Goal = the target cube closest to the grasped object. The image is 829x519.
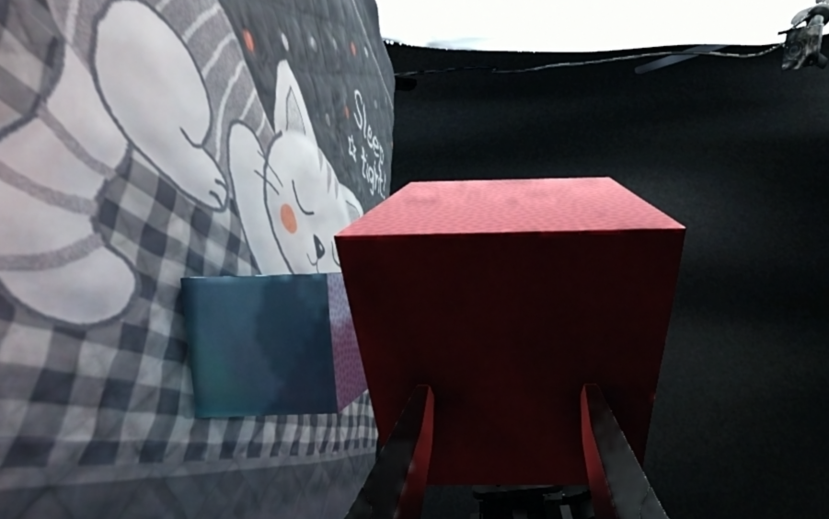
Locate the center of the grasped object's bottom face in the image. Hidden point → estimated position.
[400, 317]
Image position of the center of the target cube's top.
[358, 334]
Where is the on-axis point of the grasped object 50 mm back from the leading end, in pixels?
[512, 315]
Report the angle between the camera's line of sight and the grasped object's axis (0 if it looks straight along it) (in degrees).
74°
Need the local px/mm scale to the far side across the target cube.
0.8
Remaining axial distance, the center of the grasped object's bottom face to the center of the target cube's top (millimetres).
24.8 mm
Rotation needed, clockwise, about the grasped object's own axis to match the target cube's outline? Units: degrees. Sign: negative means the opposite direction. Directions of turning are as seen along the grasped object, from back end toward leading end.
20
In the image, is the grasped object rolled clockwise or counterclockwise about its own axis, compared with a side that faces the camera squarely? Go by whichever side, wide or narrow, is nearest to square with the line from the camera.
Counterclockwise
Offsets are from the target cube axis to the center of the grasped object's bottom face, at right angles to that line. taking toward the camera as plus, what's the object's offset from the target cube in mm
+15.6 mm
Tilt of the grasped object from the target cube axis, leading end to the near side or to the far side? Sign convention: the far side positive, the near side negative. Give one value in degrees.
1
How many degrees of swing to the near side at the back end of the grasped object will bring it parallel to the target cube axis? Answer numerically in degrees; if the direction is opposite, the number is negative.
-1
